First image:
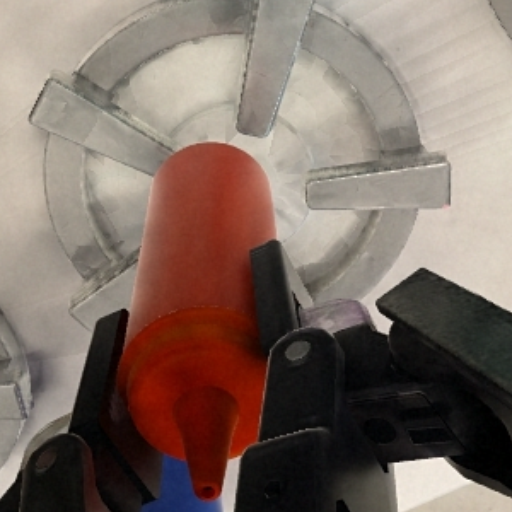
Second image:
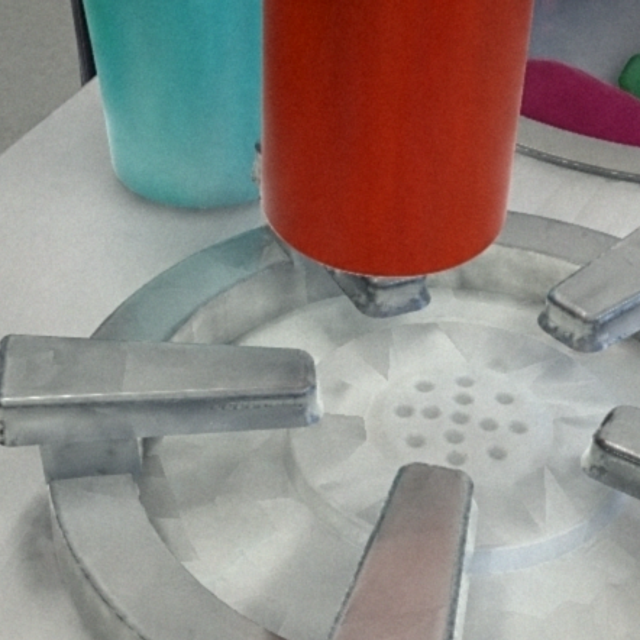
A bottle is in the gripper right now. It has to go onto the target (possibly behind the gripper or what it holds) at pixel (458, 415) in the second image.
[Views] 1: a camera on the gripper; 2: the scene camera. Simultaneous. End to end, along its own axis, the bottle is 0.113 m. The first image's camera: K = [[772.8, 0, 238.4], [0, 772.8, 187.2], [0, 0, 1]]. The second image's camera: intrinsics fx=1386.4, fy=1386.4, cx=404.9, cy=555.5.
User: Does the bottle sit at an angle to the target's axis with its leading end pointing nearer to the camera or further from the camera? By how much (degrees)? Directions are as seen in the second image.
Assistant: Further, 1°

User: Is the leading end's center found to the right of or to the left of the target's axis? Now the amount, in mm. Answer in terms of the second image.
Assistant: Left, 13.7 mm

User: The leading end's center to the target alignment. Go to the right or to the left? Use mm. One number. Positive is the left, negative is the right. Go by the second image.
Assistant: -13.7

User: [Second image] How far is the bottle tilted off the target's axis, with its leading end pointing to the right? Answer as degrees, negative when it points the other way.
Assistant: -1

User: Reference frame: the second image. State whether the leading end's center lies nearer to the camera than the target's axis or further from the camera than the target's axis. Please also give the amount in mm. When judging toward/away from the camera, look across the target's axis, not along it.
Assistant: Further, 4.5 mm

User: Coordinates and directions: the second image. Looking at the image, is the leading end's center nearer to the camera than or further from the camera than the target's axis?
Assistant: Further
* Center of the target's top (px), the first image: (234, 189)
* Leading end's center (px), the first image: (210, 196)
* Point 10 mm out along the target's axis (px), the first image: (234, 201)
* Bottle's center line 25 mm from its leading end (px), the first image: (210, 237)
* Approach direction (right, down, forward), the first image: [-0.02, -0.39, 0.92]
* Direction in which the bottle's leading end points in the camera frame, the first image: [-0.03, -0.42, 0.91]
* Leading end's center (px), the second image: (383, 208)
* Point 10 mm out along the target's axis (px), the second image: (463, 366)
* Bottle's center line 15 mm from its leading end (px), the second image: (390, 114)
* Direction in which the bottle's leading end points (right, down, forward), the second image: [-0.07, 0.68, 0.73]
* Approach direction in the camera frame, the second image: [-0.05, 0.69, 0.72]
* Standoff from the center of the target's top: 34.2 mm
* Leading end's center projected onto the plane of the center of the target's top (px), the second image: (375, 391)
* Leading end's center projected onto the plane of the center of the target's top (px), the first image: (211, 155)
